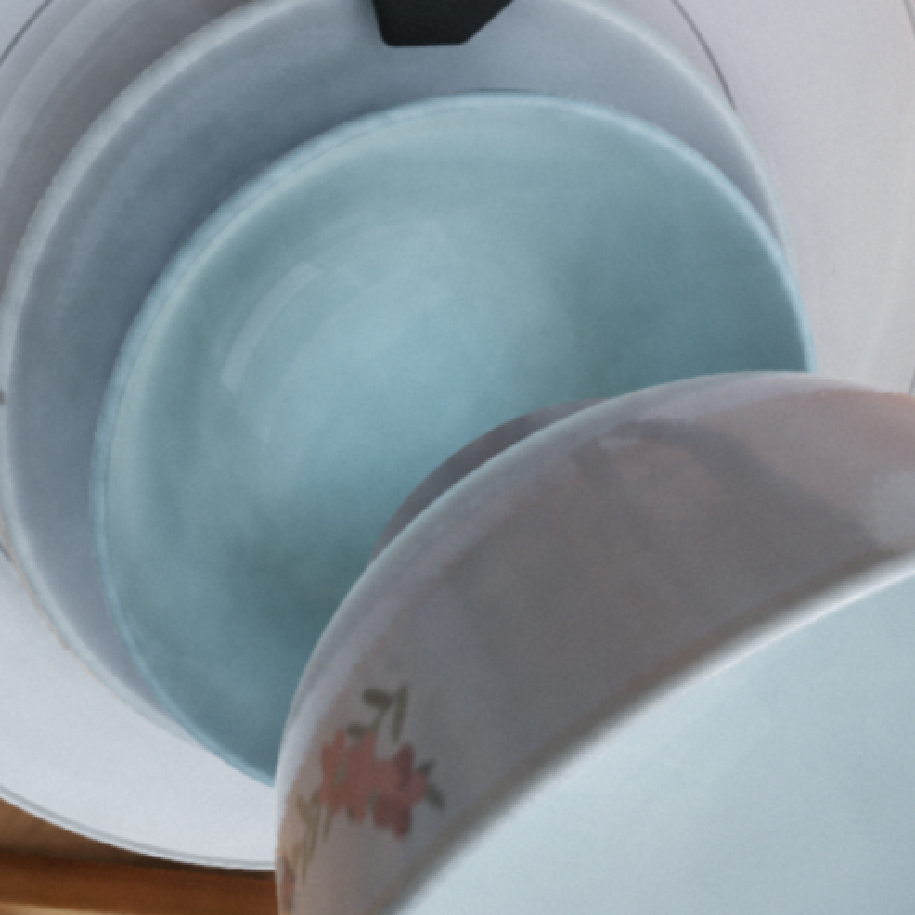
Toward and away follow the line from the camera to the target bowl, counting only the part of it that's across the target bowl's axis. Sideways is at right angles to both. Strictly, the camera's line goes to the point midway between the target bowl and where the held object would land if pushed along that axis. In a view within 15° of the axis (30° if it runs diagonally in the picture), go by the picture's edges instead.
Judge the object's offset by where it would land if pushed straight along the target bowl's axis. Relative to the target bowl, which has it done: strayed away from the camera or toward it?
away
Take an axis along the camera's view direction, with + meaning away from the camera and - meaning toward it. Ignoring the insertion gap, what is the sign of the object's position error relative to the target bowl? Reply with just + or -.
+
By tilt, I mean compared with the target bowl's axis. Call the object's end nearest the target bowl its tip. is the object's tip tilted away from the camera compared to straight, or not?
no
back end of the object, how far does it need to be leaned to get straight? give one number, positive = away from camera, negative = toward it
-22°
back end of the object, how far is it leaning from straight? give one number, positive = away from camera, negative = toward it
+22°
